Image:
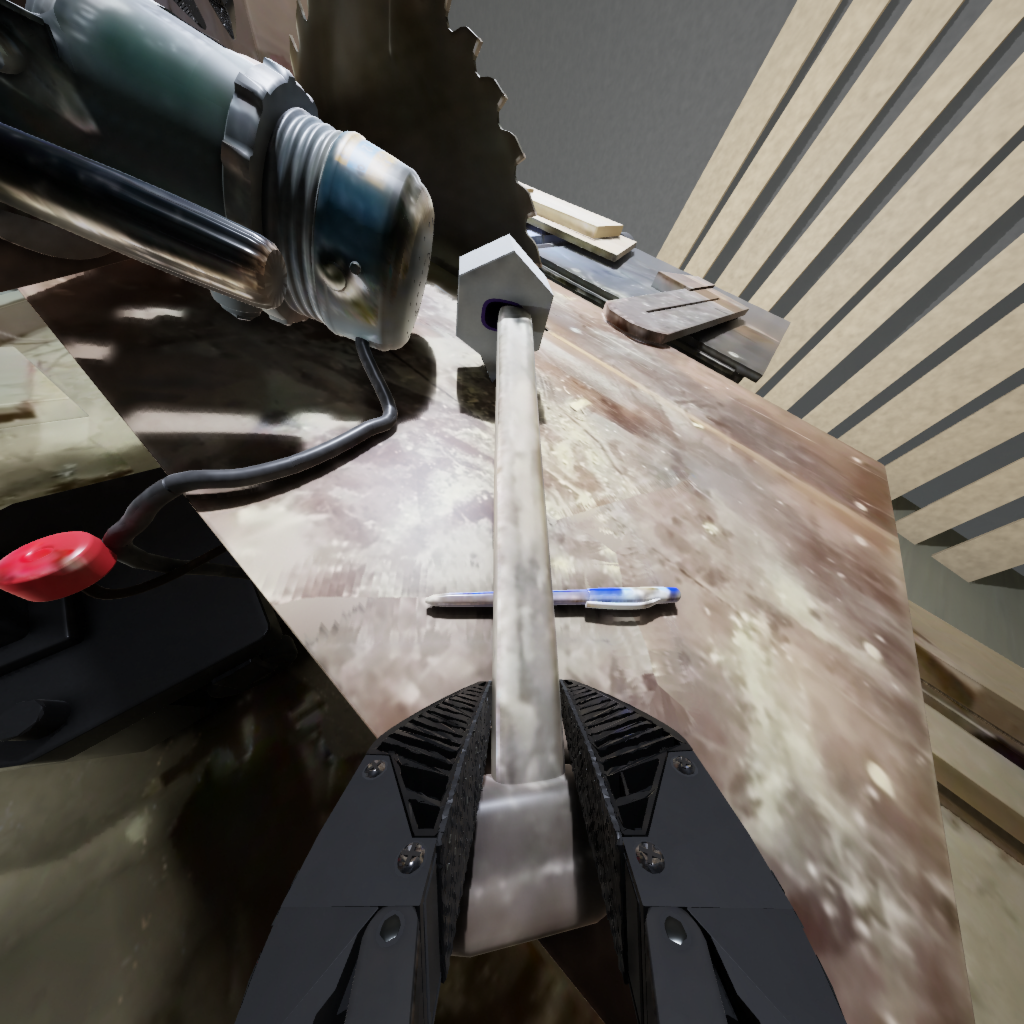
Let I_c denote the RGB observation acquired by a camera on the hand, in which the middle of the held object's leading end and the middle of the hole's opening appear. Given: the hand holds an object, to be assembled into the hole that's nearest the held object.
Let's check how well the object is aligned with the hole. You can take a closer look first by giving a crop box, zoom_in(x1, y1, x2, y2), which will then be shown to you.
zoom_in(460, 280, 590, 410)
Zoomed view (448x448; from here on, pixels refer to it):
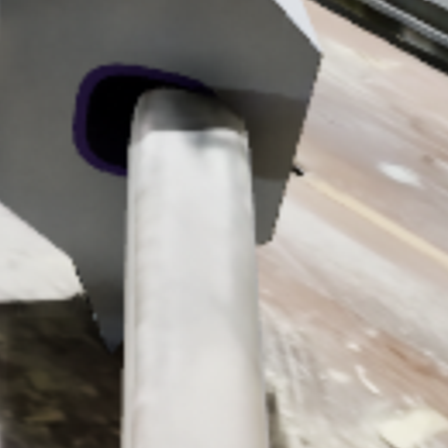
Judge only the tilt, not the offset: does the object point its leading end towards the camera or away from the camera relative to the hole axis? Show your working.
Leading end at [187, 128]
50 mm back along its center line: [193, 276]
If it were straight, that would be at [211, 242]
The difference has a component of 30.4 px away from the camera
At about 4.91 px/mm, that's 30.4 / 4.91 = 6.2 mm
Its tail end leans asin(6.2 / 50) = 7° that way, so its leading end points towards the camera
Answer: towards
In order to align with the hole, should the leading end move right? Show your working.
Leading end at [187, 128], hole at [148, 126]
Gap along the axis ≈ 2.3 mm
Pushed straight in, it lands at [186, 124]
Its miss has a component of 38.3 px right
Scale that way ≈ 4.44 px/mm
Offset = 38.3 / 4.44 = 8.6 mm
Answer: no
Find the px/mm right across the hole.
4.4
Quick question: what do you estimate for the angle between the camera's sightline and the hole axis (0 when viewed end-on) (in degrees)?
22°
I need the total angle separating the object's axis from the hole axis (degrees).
9°
